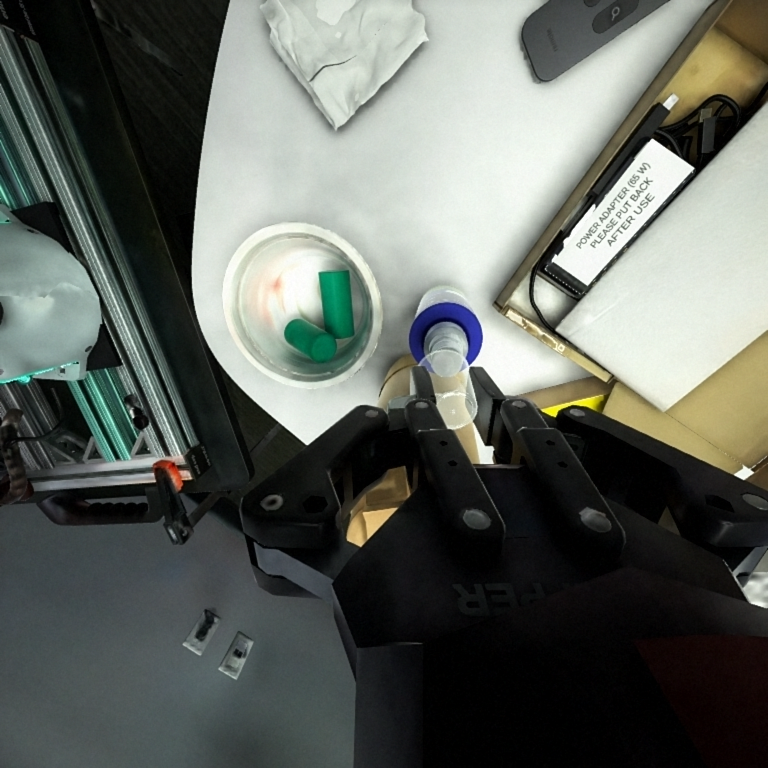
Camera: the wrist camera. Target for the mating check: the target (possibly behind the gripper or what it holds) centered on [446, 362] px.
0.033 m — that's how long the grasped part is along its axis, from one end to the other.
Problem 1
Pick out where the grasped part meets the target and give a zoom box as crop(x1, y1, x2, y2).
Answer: crop(390, 320, 500, 430)
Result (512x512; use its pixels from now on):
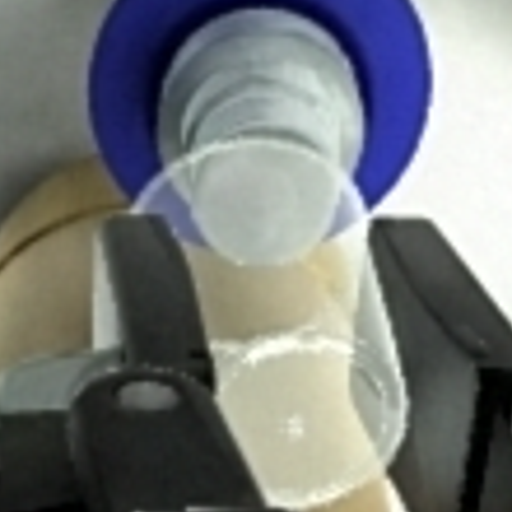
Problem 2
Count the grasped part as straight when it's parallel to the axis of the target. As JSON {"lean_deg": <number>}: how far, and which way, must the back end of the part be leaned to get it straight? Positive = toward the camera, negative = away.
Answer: {"lean_deg": 12.8}
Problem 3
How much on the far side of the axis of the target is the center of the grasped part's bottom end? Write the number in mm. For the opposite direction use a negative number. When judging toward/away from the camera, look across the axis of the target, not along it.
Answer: 1.0
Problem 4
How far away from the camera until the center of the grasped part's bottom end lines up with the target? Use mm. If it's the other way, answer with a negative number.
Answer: -1.0
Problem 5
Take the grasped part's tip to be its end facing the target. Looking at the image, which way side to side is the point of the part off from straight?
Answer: Left
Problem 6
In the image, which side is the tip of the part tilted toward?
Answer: Left
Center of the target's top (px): (263, 199)
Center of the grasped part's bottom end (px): (243, 246)
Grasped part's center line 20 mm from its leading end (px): (273, 348)
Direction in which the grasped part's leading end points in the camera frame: [-0.01, -0.54, 0.84]
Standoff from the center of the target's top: 14.0 mm
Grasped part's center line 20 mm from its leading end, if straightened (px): (244, 311)
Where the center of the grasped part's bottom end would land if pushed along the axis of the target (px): (242, 207)
